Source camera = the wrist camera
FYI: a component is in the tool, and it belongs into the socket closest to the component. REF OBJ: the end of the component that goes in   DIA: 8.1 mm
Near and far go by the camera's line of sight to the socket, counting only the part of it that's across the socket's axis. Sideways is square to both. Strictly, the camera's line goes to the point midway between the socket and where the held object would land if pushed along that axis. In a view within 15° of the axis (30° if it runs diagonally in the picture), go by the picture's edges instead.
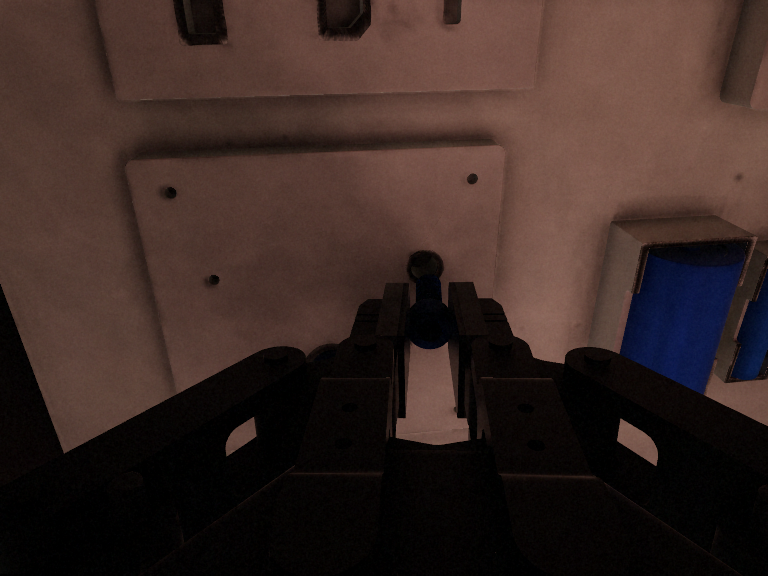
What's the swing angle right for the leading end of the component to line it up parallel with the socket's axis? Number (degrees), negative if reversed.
-10

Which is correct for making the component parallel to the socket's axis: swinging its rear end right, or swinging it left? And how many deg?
10° right

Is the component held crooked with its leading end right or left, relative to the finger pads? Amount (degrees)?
0°

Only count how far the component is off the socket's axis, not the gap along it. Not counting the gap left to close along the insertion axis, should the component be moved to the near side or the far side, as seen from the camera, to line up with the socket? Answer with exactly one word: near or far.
near

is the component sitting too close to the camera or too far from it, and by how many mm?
too far from the camera, 4.0 mm
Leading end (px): (428, 284)
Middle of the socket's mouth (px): (424, 267)
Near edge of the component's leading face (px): (423, 274)
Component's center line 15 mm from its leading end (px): (428, 307)
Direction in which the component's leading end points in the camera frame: [0.06, -0.48, 0.88]
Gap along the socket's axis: 4.2 mm
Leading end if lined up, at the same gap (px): (427, 273)
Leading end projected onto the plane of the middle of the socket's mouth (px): (425, 278)
